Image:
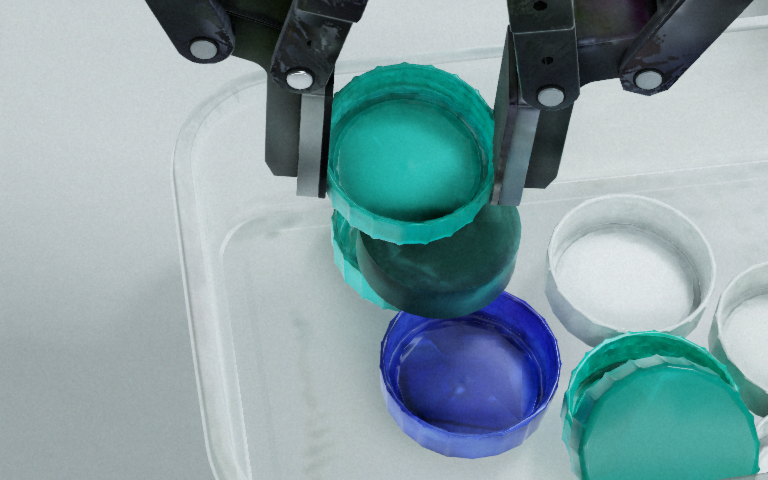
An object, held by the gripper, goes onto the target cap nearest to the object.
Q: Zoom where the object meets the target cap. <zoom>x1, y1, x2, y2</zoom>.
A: <zoom>180, 0, 600, 420</zoom>
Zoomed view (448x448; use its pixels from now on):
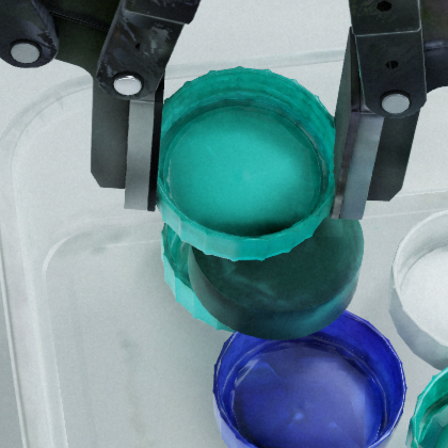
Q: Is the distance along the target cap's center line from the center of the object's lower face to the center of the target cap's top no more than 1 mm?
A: No
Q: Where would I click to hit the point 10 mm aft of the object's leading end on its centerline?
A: (245, 156)
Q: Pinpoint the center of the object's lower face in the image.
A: (241, 178)
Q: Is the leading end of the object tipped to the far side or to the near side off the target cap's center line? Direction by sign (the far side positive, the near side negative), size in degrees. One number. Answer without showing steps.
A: 10
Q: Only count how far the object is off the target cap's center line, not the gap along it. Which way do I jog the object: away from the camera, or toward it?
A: toward
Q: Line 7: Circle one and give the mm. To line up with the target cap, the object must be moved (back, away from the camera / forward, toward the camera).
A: Forward, toward the camera, 4.9 mm
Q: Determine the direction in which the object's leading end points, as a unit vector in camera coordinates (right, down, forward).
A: [-0.06, 0.41, 0.91]
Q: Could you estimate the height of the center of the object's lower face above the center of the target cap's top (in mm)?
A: 13.3
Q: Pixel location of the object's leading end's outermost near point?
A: (229, 263)
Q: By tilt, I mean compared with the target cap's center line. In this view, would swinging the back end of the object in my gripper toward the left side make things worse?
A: No
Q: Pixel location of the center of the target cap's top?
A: (277, 238)
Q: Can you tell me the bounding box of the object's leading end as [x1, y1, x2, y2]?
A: [148, 95, 335, 263]
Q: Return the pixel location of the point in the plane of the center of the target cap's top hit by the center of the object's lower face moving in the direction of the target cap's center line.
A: (237, 214)
